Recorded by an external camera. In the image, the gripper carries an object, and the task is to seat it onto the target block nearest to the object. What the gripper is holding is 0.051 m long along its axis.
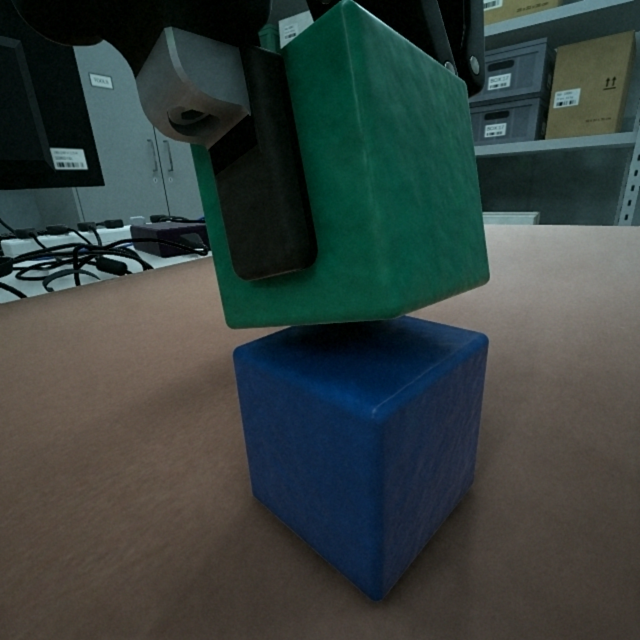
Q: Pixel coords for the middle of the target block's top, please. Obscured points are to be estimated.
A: (360, 339)
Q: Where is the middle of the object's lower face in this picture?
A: (360, 307)
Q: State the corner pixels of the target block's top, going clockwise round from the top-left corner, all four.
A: (229, 346), (351, 300), (491, 332), (377, 415)
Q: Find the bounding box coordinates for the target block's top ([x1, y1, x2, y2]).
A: [229, 300, 491, 415]
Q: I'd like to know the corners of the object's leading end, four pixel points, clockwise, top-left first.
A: (224, 331), (343, 301), (492, 284), (397, 320)
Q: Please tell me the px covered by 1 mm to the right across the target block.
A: 3.8
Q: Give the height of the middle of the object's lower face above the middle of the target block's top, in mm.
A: 9.1
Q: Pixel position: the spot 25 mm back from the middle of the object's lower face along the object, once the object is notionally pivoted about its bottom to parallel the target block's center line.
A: (359, 205)
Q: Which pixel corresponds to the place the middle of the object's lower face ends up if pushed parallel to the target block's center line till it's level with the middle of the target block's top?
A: (361, 340)
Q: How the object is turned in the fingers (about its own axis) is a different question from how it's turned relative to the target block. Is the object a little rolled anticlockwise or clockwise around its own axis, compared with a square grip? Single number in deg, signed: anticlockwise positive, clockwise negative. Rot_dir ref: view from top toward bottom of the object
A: 6.3
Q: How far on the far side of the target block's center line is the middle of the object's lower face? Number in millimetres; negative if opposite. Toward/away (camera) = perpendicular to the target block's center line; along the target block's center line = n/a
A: -0.6
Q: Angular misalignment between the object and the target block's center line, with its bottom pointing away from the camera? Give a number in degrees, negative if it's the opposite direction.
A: -13.0
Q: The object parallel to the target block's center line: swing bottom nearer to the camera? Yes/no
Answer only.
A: no
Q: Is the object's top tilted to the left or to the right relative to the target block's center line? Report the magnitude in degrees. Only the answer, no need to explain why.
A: 8.2° left
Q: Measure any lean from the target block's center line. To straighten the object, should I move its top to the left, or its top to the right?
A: Top to the right
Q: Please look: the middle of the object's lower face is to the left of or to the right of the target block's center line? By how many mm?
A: 0.2 mm right
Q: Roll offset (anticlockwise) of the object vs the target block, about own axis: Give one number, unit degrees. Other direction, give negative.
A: 4.9
